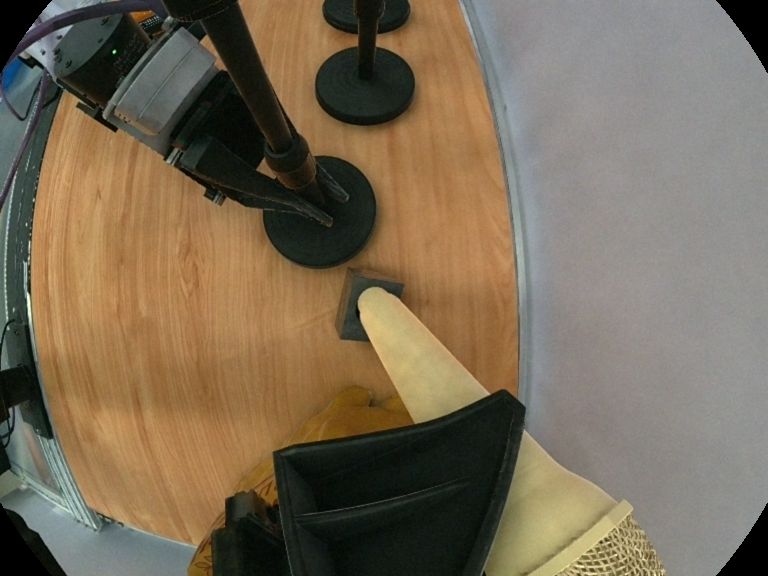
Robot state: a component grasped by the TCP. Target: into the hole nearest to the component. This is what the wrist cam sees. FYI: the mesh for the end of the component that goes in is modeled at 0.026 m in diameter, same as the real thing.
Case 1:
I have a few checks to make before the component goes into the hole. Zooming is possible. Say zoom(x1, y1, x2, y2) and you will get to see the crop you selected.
zoom(300, 240, 430, 370)
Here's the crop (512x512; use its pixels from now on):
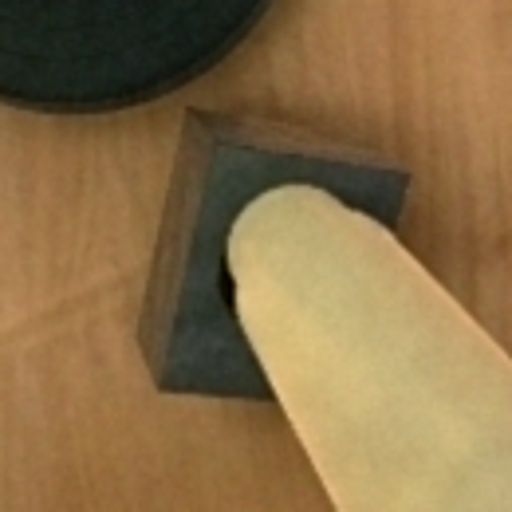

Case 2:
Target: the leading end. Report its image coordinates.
(289, 243)

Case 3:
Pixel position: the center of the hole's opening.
(285, 274)

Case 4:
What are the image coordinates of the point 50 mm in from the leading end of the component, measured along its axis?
(376, 365)

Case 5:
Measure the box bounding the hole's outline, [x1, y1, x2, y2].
[218, 209, 349, 336]

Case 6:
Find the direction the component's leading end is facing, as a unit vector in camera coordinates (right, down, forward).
[-0.31, -0.35, 0.89]

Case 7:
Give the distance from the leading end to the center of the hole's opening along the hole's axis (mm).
4 mm

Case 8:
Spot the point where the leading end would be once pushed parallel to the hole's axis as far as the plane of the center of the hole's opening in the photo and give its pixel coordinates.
(283, 236)

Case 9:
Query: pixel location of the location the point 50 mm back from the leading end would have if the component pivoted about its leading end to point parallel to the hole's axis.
(381, 356)

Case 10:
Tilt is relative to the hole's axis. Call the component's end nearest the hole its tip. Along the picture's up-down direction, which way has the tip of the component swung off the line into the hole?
Upward

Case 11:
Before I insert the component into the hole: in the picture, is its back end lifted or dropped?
Dropped

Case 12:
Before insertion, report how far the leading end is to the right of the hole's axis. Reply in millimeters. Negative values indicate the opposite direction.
0

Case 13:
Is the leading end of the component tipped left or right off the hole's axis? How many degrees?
right, 1°

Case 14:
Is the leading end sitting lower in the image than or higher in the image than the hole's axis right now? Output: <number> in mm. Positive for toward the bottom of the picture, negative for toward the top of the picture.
-8

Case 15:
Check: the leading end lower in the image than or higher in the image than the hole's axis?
higher

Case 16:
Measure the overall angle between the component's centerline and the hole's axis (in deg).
2°
